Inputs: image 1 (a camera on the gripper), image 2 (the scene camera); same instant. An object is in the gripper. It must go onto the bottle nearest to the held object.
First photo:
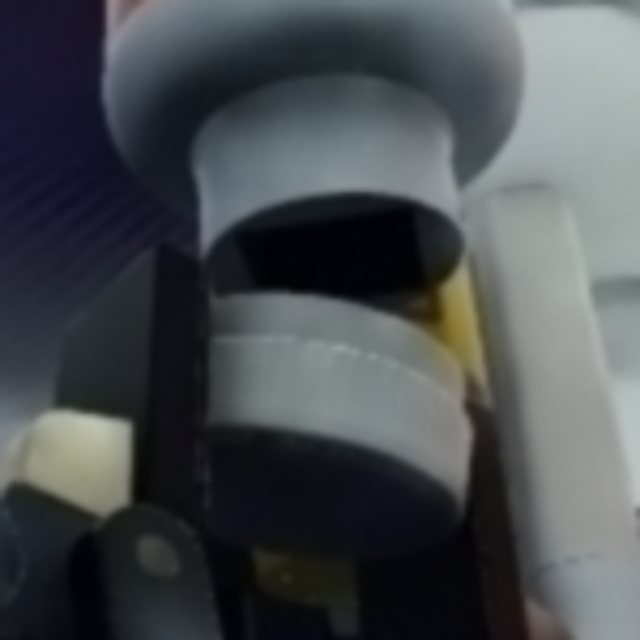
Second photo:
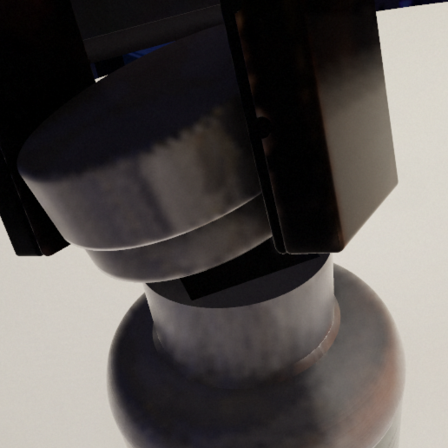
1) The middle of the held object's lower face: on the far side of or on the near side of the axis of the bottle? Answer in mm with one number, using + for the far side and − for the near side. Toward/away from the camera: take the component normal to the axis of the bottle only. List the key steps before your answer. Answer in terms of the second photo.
The second photo: leading end at [202, 196], bottle at [232, 243]
The first photo: leading end at [312, 373], bottle at [334, 263]
Let g be the gap along the axis, d the offset away from the second photo's camera, and s the offset to the right in the second photo
s ≈ -3.2 mm
In the second photo it looks 7.4 mm out along the axis: 0.83 g + 0.56 d + 0.01 s = 7.4
In the first photo it looks 12.9 mm out along the axis: 0.87 g - 0.48 d + 0.09 s = 12.9
Solving: g = 12.4 mm, d = -5.1 mm
Final answer: -5.1

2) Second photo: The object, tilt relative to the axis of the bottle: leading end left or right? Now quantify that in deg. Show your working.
Leading end at [202, 196]
10 mm back along its center line: [173, 135]
If it were straight, that would be at [190, 130]
The difference has a component of 17.8 px left
At about 7.51 px/mm, that's 17.8 / 7.51 = 2.4 mm
Its rear end leans asin(2.4 / 10) = 14° that way, so its leading end points right
Final answer: right, 14 degrees

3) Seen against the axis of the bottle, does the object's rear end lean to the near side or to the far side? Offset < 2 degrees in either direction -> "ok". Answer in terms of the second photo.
ok
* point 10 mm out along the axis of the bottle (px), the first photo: [342, 336]
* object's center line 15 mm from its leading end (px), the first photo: [292, 485]
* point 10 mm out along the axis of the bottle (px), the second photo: [223, 190]
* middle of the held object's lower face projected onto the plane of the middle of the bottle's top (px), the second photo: [215, 264]
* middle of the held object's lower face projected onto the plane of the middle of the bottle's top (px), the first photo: [303, 283]

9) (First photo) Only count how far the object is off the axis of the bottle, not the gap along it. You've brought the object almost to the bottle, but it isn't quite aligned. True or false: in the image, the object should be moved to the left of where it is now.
False

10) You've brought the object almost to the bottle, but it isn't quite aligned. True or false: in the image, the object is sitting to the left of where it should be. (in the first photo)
True

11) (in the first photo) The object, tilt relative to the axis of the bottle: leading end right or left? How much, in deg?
right, 13 degrees

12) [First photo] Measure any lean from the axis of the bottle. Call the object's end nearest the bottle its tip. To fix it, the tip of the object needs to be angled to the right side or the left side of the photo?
It needs to be angled to the left side.

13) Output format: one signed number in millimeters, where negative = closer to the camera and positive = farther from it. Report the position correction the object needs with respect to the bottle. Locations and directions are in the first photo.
-4.5
